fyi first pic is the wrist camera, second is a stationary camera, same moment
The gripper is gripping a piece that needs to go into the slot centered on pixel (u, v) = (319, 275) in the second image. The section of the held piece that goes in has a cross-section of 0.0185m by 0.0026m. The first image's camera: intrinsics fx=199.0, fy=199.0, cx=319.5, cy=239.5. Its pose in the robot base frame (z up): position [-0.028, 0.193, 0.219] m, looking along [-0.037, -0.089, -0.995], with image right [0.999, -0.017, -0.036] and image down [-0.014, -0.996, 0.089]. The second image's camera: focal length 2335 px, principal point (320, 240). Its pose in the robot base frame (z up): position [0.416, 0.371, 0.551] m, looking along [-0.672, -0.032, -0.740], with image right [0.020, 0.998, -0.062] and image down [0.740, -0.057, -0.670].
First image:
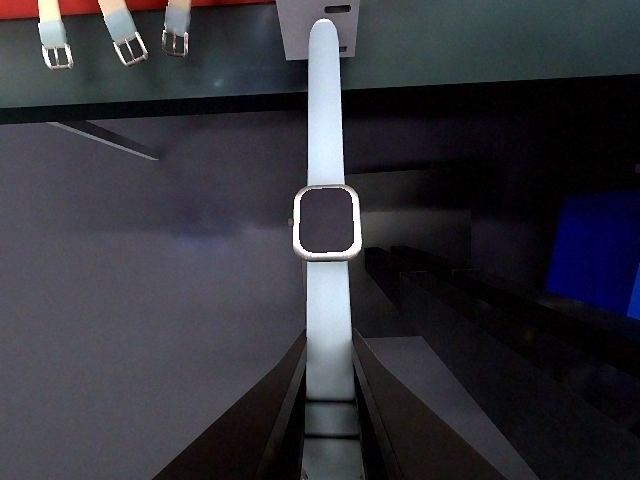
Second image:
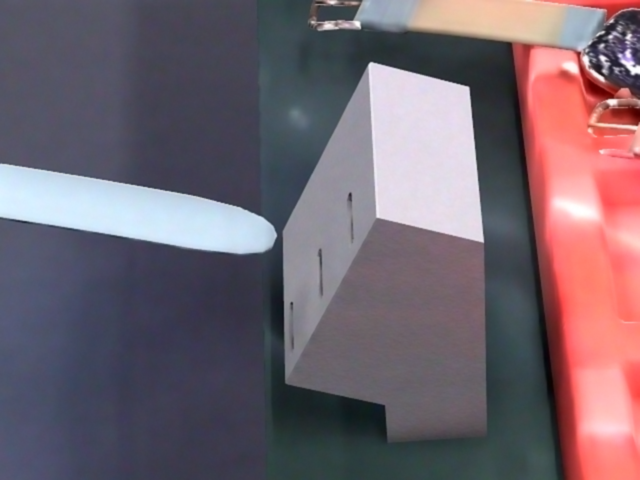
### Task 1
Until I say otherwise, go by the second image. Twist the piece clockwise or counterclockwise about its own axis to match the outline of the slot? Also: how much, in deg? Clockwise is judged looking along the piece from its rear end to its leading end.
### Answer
1° clockwise

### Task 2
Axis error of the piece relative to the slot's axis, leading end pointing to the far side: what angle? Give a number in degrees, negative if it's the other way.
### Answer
-3

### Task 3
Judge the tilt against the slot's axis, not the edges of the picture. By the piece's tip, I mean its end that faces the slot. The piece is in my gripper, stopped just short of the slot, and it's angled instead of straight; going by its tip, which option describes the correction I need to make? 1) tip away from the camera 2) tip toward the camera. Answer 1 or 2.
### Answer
1

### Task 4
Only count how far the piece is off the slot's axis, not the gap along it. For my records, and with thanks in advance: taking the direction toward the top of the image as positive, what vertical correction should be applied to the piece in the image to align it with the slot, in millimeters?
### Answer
-7.7 mm

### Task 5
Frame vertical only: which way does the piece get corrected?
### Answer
Toward the bottom

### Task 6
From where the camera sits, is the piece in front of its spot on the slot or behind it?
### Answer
behind

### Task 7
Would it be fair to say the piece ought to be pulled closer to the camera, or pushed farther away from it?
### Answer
pulled
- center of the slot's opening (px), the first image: (337, 9)
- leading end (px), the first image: (323, 20)
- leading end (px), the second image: (275, 238)
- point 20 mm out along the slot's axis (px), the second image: (252, 260)
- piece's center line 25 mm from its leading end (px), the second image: (189, 223)
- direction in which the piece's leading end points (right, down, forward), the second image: [0.96, 0.17, 0.22]
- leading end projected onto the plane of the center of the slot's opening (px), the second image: (318, 247)
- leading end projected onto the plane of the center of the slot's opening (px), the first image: (323, 10)
